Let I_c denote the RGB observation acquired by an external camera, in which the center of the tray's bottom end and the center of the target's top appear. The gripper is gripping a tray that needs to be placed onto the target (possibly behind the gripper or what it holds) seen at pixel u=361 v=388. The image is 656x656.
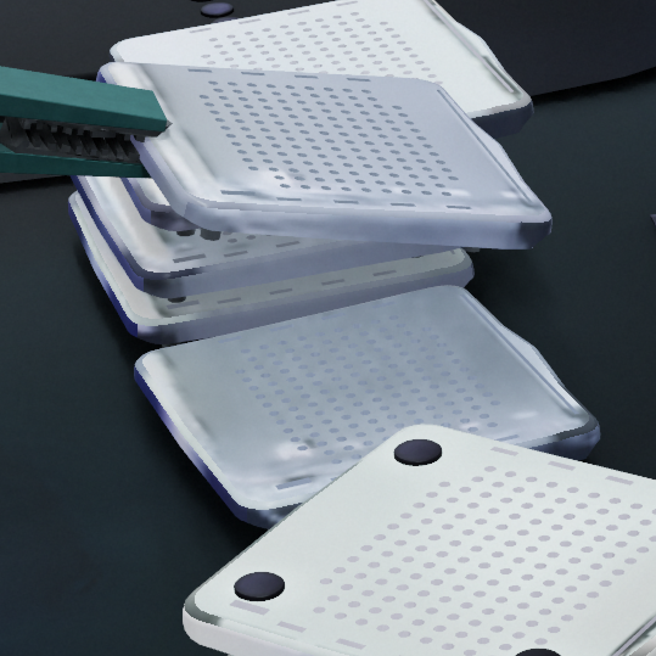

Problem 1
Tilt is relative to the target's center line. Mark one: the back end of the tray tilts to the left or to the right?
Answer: right
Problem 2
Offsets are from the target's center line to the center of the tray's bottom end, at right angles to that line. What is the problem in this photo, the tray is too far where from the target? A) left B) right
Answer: A
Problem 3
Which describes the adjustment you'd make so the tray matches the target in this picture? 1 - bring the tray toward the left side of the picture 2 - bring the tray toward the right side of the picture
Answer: 2
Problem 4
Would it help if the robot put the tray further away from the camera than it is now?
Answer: No
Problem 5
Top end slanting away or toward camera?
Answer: away
